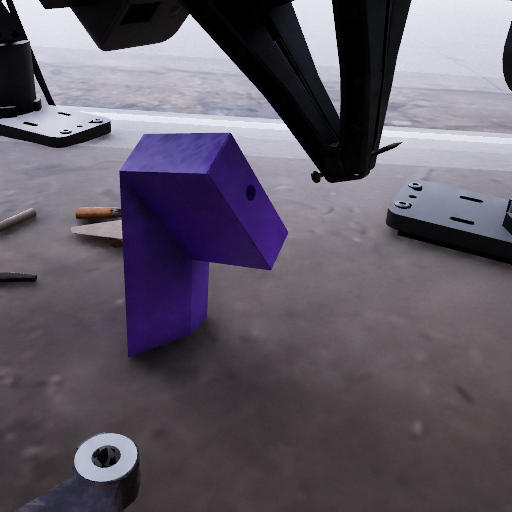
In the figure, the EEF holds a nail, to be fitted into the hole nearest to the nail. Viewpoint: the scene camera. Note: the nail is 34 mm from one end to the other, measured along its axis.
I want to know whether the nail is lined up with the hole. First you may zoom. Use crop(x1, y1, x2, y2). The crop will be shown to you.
crop(200, 40, 420, 260)
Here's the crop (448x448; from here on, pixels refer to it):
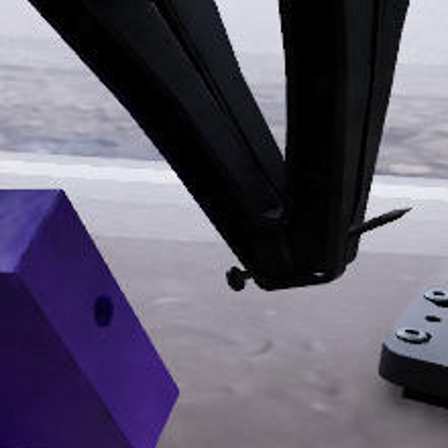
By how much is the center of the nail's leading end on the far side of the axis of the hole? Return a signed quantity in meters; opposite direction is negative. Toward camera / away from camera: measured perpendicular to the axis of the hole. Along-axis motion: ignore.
+0.005
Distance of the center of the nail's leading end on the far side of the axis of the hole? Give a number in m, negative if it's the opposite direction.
+0.005
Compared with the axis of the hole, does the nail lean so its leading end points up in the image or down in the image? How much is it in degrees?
19° down
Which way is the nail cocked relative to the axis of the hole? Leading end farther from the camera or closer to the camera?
Farther
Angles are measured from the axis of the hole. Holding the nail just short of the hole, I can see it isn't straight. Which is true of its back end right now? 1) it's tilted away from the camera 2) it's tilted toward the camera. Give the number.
2
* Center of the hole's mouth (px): x=103, y=310
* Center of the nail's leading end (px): x=234, y=279
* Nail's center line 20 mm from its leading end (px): x=334, y=239
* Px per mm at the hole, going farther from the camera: 3.2
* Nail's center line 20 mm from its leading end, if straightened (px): x=349, y=283
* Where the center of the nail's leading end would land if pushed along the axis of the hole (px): x=120, y=276
